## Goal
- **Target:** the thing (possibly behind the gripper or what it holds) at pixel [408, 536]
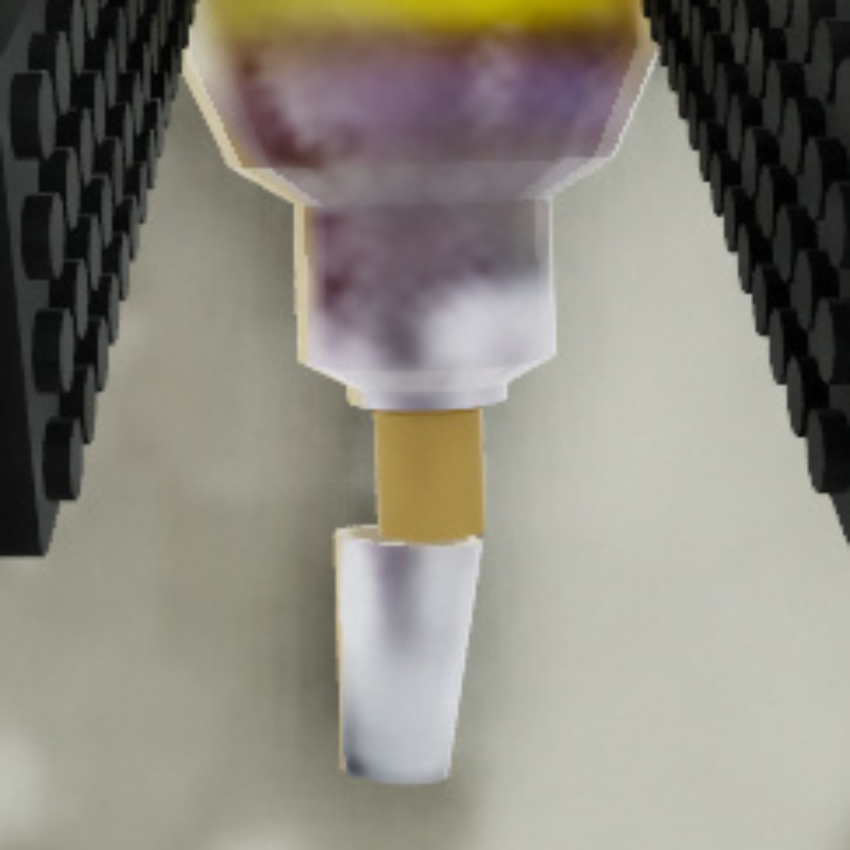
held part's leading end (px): [432, 530]
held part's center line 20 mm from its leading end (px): [423, 234]
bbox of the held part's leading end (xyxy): [377, 519, 487, 541]
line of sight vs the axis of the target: 83 deg
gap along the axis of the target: 2 mm
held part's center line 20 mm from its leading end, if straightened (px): [448, 235]
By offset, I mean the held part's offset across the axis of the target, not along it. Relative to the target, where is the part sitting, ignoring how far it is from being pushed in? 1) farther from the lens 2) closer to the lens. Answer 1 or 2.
2
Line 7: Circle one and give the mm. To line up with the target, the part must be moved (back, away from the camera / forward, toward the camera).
Back, away from the camera, 8 mm
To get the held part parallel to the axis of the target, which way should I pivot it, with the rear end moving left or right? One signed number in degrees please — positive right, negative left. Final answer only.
5
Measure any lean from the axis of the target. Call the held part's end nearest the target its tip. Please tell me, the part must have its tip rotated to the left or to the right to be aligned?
To the left.
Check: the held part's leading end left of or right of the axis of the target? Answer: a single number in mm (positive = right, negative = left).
2
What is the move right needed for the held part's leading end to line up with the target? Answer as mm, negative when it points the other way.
-2
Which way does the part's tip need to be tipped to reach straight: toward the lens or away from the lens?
Toward the lens, by 4°.
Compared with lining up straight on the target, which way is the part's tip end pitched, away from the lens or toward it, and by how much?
Away from the lens, 4°
